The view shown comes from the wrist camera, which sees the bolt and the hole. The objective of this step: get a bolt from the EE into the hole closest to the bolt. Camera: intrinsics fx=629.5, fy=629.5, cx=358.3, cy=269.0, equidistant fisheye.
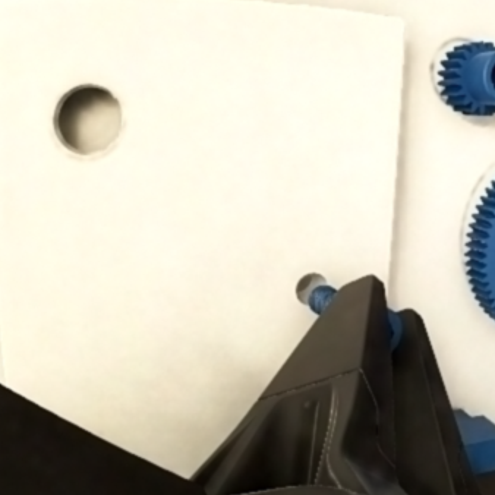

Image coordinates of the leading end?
[321, 298]
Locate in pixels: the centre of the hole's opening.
[312, 289]
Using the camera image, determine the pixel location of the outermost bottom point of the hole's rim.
[312, 305]
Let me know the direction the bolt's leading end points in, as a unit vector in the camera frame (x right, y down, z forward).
[-0.54, -0.27, 0.80]
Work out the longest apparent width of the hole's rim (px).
34
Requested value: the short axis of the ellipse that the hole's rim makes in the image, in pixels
30
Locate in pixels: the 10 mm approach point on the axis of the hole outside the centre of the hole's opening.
[324, 299]
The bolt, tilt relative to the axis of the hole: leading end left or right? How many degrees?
Can't tell exactly from this view: probably between 29 degrees left and 1 degree left. A closer look or another angle would help.
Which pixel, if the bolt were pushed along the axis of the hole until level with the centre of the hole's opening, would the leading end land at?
[320, 297]
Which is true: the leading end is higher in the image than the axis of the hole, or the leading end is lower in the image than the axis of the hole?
Lower
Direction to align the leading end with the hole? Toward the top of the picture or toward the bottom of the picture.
Up
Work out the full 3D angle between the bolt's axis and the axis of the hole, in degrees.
11
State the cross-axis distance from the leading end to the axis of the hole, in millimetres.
3.4
